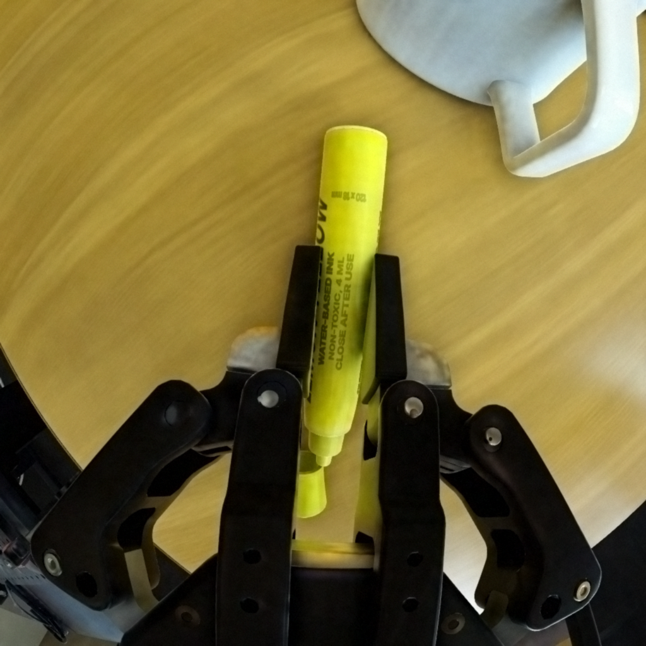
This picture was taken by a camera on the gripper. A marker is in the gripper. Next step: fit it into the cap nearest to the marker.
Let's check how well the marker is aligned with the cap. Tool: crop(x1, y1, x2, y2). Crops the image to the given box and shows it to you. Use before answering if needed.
crop(270, 360, 410, 500)
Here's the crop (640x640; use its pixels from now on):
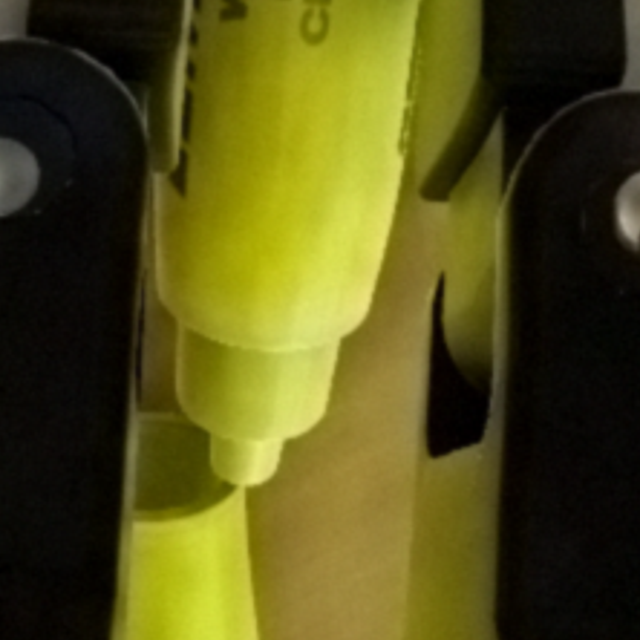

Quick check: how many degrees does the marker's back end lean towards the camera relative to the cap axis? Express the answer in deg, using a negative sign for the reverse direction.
2

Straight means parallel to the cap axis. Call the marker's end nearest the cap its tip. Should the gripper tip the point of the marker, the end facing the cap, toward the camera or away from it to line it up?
Toward the camera

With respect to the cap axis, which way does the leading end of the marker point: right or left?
left

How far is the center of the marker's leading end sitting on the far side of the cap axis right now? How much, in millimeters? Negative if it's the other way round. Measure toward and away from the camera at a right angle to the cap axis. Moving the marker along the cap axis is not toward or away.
-3.6

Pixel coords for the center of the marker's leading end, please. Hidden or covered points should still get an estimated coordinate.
(241, 484)

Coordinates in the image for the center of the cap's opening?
(150, 463)

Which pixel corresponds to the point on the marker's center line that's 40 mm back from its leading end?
(291, 38)

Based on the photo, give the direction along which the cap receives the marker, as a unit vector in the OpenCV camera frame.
[-0.01, 0.98, 0.22]

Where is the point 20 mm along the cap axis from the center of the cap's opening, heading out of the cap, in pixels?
(146, 258)

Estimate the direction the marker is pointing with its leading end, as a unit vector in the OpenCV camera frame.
[-0.09, 0.96, 0.26]

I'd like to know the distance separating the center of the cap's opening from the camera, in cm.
12.7 cm

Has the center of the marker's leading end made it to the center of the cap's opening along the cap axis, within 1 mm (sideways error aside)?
yes
